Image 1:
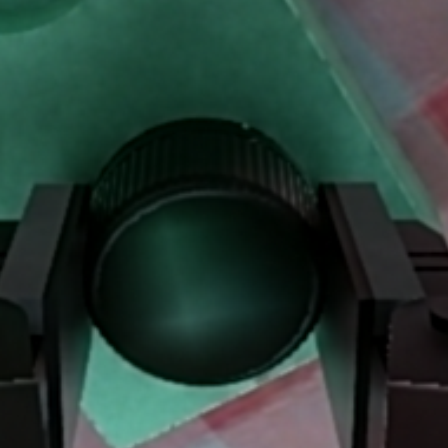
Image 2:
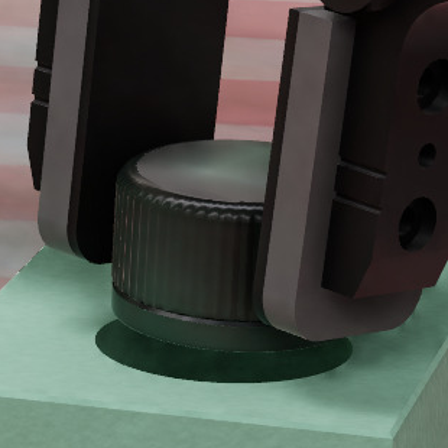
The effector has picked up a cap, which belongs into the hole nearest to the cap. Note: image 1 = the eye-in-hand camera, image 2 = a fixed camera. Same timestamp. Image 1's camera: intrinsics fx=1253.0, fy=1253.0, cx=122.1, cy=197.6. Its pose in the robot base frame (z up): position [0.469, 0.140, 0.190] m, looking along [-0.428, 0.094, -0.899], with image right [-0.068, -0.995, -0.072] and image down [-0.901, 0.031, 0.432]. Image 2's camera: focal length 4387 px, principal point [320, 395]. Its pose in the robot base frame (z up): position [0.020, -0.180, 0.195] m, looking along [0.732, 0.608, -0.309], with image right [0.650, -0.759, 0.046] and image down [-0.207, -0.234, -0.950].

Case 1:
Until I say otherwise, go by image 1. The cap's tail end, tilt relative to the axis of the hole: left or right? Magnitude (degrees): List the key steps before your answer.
Leading end at [203, 223]
10 mm back along its center line: [204, 261]
If it were straight, that would be at [202, 260]
The difference has a component of 1.9 px right
At about 8.09 px/mm, that's 1.9 / 8.09 = 0.2 mm
Its tail end leans asin(0.2 / 10) = 1° that way, so its leading end points left
Final answer: Right, 1 deg
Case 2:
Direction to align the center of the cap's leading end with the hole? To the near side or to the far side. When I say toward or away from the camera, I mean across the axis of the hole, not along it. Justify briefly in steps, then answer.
Image 1: leading end at [203, 223], hole at [202, 223]
Image 2: leading end at [236, 312], hole at [224, 343]
Let g be the gap along the axis, d the offset away from image 1's camera, and s the offset to the right in image 1
s ≈ 0.2 mm
In image 1 it looks 0.1 mm out along the axis: 0.45 g + 0.89 d = 0.1
In image 2 it looks 3.7 mm out along the axis: 0.95 g - 0.21 d - 0.21 s = 3.7
Solving: g = 3.6 mm, d = -1.7 mm
Final answer: Far side
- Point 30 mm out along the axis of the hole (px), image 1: [198, 343]
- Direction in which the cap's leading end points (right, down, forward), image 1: [0.05, -0.45, 0.89]
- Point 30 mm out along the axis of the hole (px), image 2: [234, 97]
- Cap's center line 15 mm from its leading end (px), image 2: [242, 191]
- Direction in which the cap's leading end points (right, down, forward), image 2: [-0.05, 0.94, 0.33]
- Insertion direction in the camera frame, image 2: [-0.05, 0.95, 0.31]
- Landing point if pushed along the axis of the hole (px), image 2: [235, 341]
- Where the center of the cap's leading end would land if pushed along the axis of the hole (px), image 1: [204, 211]
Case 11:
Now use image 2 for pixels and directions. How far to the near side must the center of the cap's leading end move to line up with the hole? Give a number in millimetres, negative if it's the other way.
1.1
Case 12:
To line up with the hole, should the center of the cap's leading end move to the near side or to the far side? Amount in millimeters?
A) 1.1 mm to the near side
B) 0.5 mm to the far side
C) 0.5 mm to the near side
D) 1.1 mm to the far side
A
